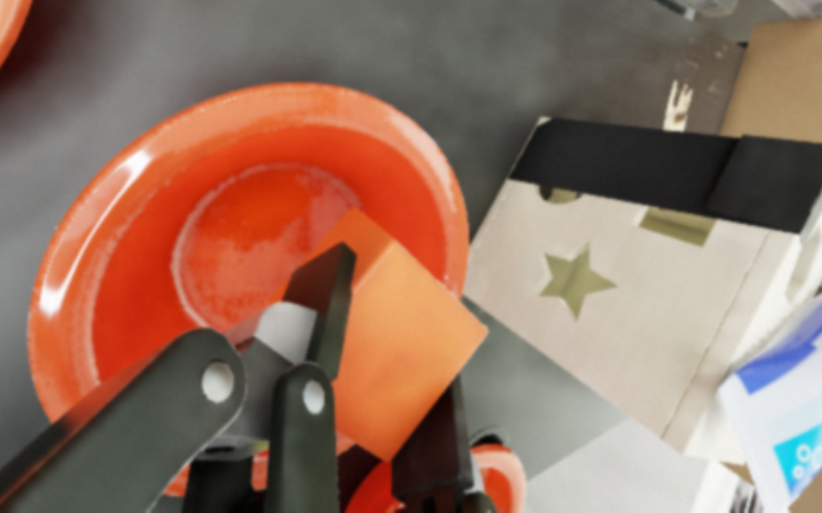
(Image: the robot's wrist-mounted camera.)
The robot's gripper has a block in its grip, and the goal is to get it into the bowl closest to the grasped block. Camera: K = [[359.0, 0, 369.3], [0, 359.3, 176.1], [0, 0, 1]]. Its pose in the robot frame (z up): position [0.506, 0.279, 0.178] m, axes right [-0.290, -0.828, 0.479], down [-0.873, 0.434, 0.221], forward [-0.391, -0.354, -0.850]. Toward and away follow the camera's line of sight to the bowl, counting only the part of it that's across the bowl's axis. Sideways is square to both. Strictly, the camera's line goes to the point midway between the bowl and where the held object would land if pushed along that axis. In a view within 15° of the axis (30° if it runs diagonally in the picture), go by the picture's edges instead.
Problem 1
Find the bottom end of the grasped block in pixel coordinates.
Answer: (352, 287)

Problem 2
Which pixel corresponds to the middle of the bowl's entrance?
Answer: (315, 302)

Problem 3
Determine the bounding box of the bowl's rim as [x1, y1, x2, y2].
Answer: [89, 124, 454, 463]

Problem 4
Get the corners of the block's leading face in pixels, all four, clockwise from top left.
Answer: (353, 203), (426, 274), (350, 366), (263, 302)

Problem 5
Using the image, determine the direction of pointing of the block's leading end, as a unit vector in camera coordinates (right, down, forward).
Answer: [-0.36, -0.12, 0.93]

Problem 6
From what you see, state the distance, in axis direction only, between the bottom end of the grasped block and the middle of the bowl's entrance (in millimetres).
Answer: 13 mm

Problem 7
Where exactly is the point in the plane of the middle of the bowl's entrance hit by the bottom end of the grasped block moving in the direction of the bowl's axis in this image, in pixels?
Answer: (338, 272)

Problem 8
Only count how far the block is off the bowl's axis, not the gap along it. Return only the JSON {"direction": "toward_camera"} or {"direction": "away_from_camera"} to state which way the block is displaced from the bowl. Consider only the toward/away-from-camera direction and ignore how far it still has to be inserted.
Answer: {"direction": "toward_camera"}

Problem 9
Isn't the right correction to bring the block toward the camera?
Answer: No

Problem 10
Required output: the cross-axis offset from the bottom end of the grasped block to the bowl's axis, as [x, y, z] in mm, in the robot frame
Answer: [-7.0, 13.8, 0.0]

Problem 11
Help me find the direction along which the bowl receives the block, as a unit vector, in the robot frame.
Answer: [0.00, 0.00, -1.00]

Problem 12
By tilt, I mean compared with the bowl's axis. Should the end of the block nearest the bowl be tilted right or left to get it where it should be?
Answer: left

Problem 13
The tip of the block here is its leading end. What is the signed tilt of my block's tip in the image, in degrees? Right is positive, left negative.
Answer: 3°

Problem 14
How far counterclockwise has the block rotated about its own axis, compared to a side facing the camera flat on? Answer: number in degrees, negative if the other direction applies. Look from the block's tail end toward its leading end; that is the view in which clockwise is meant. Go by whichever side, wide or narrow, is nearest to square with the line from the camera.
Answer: 10

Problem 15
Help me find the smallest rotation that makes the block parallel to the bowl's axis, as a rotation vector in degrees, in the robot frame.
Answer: [5, -9, 0]

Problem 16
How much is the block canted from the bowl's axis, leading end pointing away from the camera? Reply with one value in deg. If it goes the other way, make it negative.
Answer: 10

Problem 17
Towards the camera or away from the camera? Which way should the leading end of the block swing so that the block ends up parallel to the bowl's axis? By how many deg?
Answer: Towards, 10°

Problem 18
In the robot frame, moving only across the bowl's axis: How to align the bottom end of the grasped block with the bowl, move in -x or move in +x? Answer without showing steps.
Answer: -x
